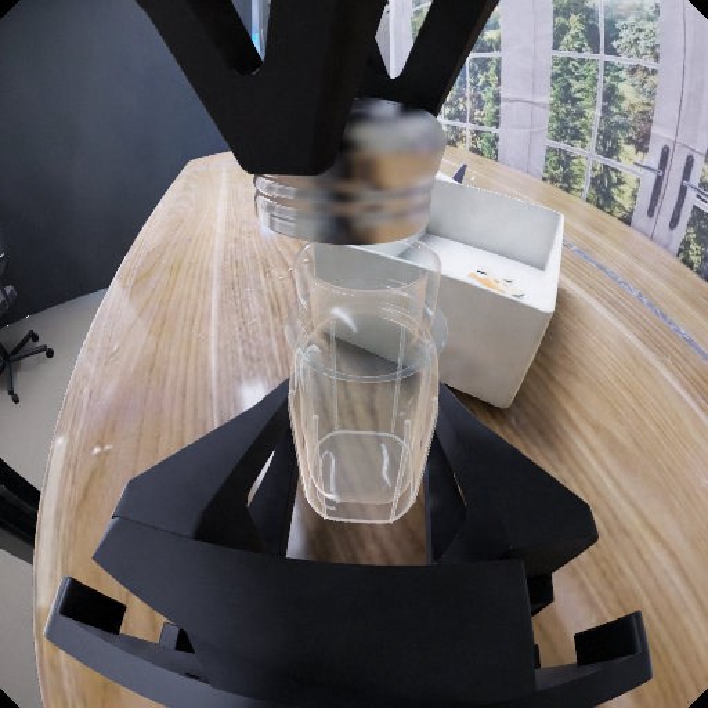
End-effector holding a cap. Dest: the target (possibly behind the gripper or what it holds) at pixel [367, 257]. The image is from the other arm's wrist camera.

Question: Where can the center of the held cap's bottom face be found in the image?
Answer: (342, 205)
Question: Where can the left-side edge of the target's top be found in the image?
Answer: (293, 258)
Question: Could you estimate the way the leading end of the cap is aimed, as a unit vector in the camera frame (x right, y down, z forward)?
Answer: [-0.07, 0.68, 0.73]
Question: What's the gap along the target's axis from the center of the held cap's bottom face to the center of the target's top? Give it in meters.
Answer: 0.0104 m
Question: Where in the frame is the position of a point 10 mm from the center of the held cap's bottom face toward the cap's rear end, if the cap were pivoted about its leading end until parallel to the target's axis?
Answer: (341, 155)
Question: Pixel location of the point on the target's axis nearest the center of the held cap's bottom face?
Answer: (368, 209)
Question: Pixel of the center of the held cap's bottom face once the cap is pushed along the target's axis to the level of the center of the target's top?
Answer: (343, 252)
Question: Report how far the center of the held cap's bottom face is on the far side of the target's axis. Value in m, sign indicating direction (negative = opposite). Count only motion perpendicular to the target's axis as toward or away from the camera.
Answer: +0.0023
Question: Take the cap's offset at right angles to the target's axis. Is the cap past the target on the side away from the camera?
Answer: Yes
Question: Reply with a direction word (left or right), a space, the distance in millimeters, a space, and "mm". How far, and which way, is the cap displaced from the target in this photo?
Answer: left 5.0 mm
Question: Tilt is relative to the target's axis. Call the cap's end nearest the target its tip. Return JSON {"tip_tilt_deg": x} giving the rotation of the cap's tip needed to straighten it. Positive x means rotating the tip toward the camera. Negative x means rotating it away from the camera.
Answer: {"tip_tilt_deg": 4}
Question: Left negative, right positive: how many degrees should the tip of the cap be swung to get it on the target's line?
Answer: 4°
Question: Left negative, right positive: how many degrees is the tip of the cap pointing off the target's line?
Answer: -4°
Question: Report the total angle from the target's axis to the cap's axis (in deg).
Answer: 6
